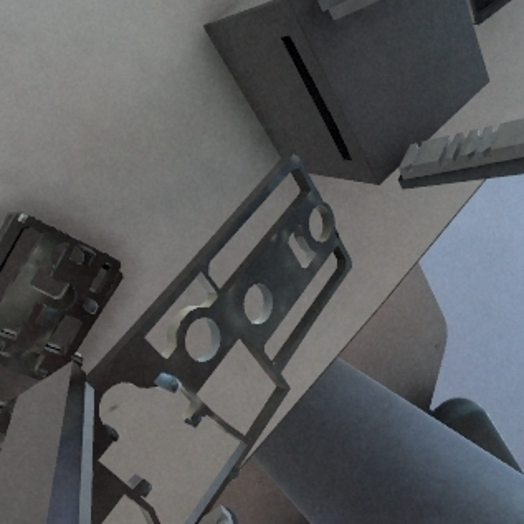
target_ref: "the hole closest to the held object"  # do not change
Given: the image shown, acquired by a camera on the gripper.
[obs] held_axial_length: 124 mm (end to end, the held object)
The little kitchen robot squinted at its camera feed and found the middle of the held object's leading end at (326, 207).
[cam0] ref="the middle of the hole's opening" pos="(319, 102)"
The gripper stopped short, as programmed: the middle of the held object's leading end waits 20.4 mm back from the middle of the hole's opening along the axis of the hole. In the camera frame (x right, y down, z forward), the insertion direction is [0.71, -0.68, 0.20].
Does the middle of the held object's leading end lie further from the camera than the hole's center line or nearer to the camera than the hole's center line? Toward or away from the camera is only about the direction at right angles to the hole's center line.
nearer
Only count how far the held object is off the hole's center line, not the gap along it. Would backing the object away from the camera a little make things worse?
No
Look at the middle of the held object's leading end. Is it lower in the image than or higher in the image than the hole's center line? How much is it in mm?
lower, 22.9 mm
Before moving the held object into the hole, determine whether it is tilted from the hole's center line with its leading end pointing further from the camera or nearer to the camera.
further
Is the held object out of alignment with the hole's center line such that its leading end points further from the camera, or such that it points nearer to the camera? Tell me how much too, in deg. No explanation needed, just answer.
further, 18 deg
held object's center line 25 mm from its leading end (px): (278, 268)
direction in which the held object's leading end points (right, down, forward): [0.52, -0.71, 0.47]
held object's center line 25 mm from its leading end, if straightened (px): (261, 267)
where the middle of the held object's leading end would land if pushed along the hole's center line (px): (375, 162)
